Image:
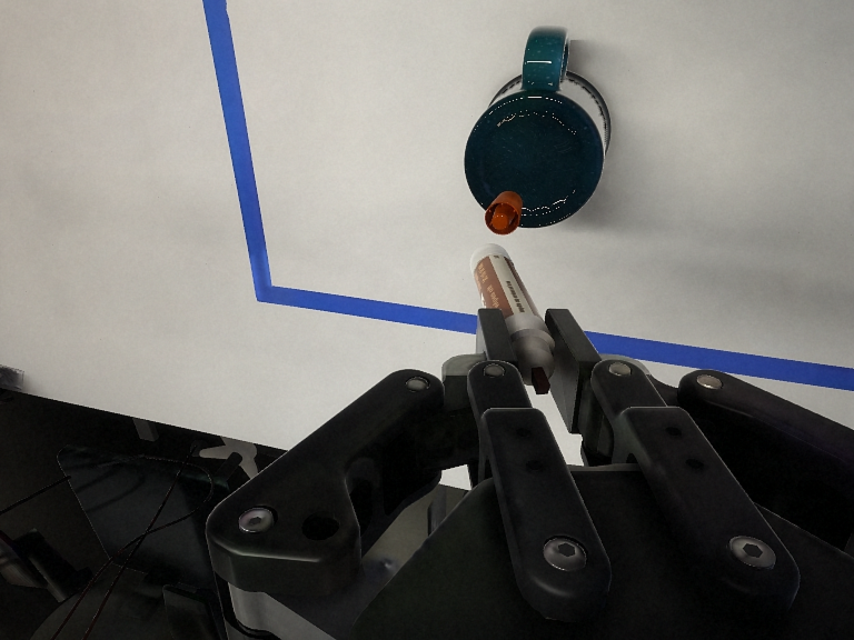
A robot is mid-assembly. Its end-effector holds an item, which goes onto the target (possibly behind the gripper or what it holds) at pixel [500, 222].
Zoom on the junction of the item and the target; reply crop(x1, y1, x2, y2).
crop(420, 160, 560, 300)
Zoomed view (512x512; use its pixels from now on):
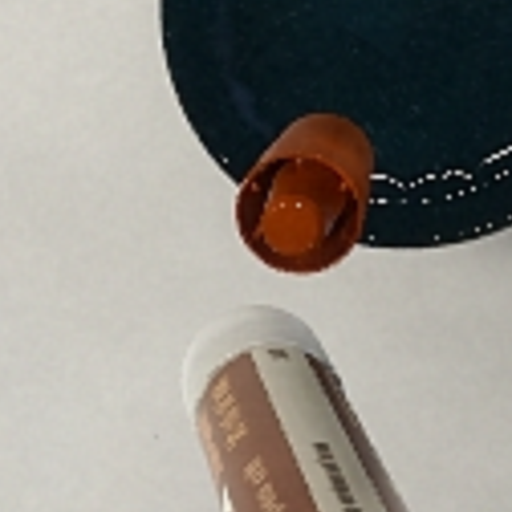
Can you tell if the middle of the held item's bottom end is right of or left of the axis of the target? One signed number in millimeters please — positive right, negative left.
3.2
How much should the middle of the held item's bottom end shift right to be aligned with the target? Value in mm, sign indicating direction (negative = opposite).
-3.2
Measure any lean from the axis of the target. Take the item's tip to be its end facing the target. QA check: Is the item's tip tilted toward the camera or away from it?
The tip is tilted 14° away from the camera.
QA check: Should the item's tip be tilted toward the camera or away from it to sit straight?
The tip should be tilted 14° toward the camera.
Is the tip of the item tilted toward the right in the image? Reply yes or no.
no
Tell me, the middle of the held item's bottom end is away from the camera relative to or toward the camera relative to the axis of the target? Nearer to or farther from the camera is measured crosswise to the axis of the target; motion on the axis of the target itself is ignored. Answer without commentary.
Away
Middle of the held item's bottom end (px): (253, 374)
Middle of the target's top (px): (291, 228)
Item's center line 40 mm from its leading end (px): (300, 486)
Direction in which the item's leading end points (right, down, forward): [-0.02, -0.39, 0.92]
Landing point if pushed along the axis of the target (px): (301, 263)
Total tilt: 19°
